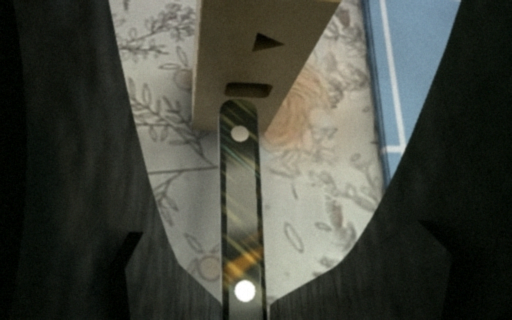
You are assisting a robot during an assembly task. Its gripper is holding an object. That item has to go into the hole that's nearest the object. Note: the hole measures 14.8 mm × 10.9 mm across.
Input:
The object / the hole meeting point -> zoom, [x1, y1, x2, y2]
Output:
[140, 20, 360, 240]
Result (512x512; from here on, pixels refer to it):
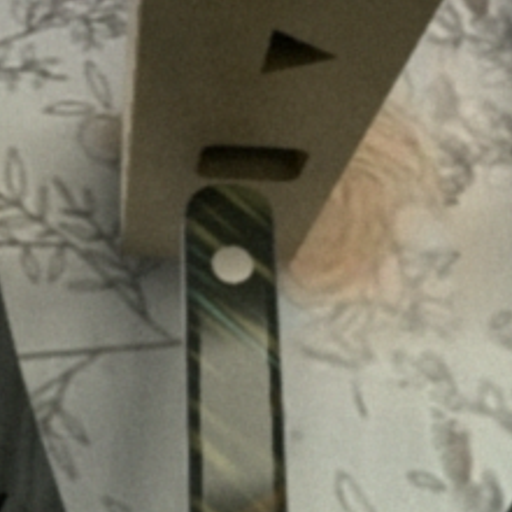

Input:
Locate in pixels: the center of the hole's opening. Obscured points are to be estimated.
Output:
(251, 163)

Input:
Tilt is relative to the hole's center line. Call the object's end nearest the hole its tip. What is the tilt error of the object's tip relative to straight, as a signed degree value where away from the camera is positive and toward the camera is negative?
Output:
+8°

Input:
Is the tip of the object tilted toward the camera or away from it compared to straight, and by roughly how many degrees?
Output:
Away from the camera, 8°

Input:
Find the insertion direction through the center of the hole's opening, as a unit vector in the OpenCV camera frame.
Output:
[-0.03, -0.96, 0.27]

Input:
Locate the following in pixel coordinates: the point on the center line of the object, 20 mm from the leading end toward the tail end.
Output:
(230, 326)

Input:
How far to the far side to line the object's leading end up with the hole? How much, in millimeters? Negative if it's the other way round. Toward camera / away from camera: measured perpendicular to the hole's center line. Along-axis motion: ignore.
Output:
-2.6

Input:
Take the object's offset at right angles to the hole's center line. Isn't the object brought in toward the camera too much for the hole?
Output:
No

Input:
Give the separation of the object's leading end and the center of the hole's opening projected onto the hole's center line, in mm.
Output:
3.5 mm

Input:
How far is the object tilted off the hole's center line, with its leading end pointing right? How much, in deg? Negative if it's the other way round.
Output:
-1

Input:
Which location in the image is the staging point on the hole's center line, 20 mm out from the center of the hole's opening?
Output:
(255, 302)

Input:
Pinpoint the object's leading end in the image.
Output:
(226, 195)

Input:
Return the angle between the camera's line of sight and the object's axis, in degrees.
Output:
59 degrees

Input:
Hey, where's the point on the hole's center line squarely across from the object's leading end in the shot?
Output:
(252, 187)

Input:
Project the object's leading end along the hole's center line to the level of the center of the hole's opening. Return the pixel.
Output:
(226, 172)

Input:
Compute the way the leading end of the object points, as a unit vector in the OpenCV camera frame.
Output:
[-0.05, -0.92, 0.40]
